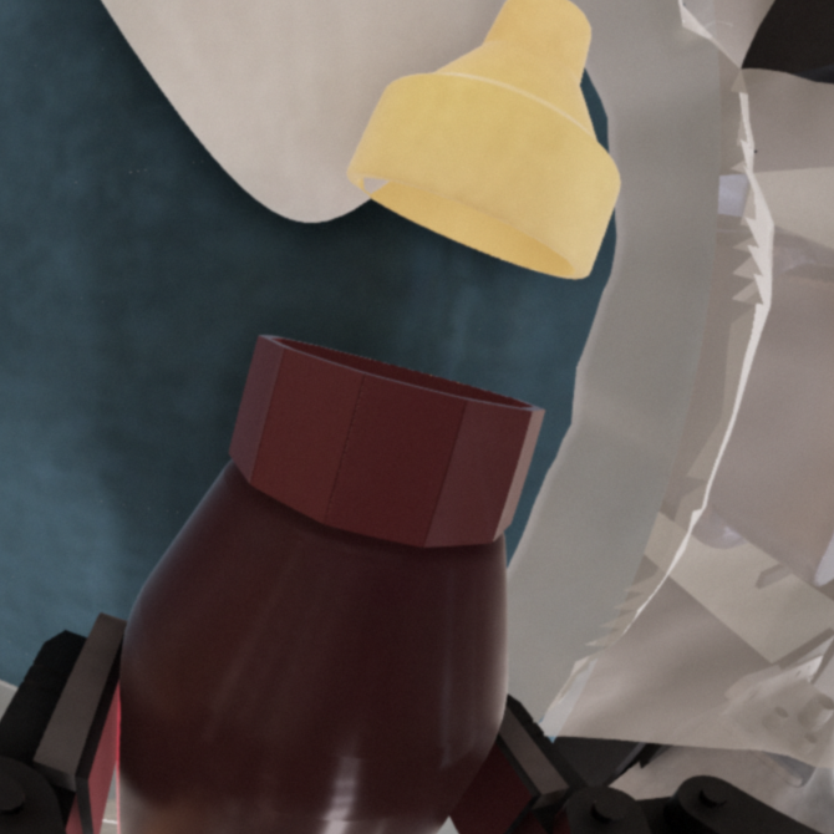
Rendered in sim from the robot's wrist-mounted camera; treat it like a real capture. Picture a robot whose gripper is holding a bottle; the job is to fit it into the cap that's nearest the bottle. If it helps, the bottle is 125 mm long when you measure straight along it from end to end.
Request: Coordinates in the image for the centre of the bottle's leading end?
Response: (402, 372)
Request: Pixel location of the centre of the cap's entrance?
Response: (465, 229)
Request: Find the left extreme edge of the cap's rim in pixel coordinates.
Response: (358, 185)
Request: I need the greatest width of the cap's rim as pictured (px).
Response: 235 px
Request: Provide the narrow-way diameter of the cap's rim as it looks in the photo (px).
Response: 36 px
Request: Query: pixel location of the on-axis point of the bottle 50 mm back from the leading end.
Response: (311, 680)
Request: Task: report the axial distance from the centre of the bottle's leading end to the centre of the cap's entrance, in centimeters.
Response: 2.26 cm
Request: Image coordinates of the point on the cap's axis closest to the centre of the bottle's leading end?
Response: (411, 355)
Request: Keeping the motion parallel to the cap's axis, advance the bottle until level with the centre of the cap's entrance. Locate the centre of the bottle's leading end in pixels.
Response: (472, 209)
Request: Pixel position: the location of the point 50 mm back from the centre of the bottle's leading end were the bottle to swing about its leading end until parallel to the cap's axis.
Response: (274, 641)
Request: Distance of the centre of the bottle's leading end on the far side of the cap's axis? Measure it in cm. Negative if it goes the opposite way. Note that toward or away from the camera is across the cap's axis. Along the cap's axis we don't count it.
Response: -1.84
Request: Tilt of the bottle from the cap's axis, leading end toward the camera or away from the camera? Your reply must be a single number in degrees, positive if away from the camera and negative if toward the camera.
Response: 7
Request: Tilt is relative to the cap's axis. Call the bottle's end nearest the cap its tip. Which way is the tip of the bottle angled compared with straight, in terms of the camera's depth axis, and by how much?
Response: Away from the camera, 7°
